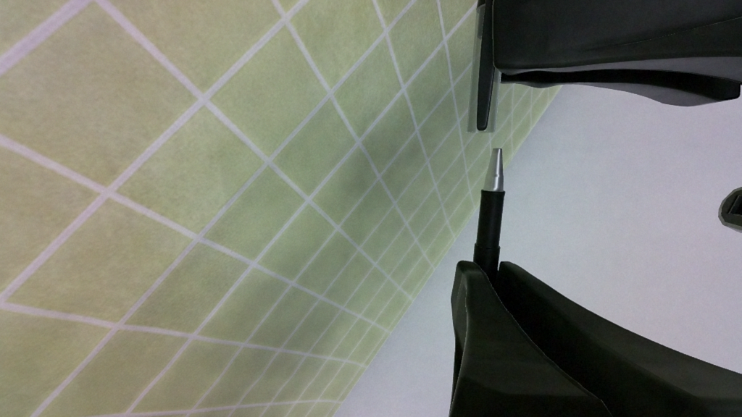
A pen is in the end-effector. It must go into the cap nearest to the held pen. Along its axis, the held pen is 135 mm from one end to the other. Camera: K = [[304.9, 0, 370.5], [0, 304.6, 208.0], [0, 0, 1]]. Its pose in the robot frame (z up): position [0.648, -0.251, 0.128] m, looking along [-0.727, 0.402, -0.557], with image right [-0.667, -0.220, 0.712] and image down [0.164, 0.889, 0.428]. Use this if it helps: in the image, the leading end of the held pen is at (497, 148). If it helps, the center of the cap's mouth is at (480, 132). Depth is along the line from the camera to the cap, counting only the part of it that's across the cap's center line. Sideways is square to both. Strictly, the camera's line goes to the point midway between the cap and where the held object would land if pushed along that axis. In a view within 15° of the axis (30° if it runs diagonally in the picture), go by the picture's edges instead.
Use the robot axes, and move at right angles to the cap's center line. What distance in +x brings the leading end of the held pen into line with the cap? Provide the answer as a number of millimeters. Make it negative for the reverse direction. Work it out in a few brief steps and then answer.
Move right ≈ -6.2 mm, along [-0.36, -0.26, 0.89]
Move away from the camera ≈ -5.0 mm, along [-0.93, 0.14, -0.33]
x: -6.2 × -0.36 + -5.0 × -0.93 = 6.9 mm
Final answer: 6.9
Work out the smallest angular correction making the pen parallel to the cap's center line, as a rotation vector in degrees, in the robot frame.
[0, 0, 1]
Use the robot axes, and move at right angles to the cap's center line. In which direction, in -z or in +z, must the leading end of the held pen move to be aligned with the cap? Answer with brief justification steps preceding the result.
Move right ≈ -6.2 mm, along [-0.36, -0.26, 0.89]
Move away from the camera ≈ -5.0 mm, along [-0.93, 0.14, -0.33]
z: -6.2 × 0.89 + -5.0 × -0.33 = -3.9 mm
Final answer: -z
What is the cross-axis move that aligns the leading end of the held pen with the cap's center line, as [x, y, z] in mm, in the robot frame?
[6.9, 0.9, -3.9]
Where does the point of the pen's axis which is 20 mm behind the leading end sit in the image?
(491, 202)
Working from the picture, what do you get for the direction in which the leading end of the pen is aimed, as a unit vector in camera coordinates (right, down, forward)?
[0.03, -0.98, -0.18]
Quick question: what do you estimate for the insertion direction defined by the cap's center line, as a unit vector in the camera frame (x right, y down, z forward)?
[0.02, -0.98, -0.19]
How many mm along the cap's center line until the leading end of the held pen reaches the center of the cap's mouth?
5.3 mm
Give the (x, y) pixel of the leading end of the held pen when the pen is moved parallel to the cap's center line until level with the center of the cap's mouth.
(499, 133)
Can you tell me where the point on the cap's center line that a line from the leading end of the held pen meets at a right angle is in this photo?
(479, 147)
